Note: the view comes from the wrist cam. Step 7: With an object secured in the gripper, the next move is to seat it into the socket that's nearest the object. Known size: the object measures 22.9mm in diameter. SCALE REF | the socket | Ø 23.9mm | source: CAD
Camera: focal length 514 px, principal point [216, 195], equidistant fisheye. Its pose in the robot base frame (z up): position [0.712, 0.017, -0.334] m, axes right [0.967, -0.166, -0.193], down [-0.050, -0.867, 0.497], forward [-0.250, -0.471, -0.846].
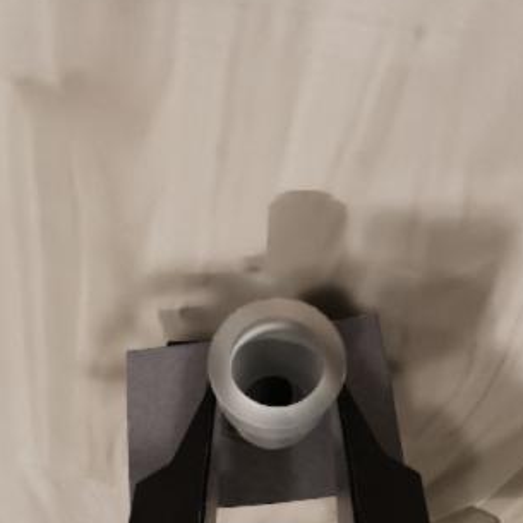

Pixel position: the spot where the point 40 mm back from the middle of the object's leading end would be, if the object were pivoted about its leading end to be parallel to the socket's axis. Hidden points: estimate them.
[241, 374]
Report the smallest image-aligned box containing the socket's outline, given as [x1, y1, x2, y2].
[210, 357, 292, 437]
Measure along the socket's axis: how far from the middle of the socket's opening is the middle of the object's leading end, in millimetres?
Unclear from nearly end-on: roughly 14 to 30 mm. A side view would help.
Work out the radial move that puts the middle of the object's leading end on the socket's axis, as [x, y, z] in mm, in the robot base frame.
[-10.1, 3.0, -5.4]
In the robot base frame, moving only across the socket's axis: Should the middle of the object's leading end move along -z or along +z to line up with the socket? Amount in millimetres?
-z, 5.4 mm
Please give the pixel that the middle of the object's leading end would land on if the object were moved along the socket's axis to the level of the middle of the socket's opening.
[285, 418]
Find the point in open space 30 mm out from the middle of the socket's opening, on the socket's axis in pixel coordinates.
[228, 376]
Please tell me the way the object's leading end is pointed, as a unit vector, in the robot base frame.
[-0.15, -0.89, -0.43]
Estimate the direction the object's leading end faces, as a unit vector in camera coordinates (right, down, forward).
[0.09, 0.56, 0.82]
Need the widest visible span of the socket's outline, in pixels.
83 px
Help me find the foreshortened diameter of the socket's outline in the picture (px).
78 px
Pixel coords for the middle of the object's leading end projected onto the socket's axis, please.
[234, 381]
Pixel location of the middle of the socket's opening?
[251, 396]
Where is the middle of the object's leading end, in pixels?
[273, 407]
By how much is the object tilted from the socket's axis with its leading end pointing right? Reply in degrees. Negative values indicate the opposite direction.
-8.7
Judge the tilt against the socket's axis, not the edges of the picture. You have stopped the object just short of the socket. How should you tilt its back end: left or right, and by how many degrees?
Left, 8.7°
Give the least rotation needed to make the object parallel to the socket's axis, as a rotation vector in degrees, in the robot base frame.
[3, -4, 7]
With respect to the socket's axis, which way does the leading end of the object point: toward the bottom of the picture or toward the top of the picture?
down
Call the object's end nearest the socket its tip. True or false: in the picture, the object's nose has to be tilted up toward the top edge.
True
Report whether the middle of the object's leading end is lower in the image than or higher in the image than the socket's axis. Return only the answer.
lower
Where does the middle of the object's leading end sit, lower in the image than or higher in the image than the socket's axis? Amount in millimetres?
lower, 7.0 mm
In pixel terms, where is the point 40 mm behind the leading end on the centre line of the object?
[277, 363]
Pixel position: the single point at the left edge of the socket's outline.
[210, 398]
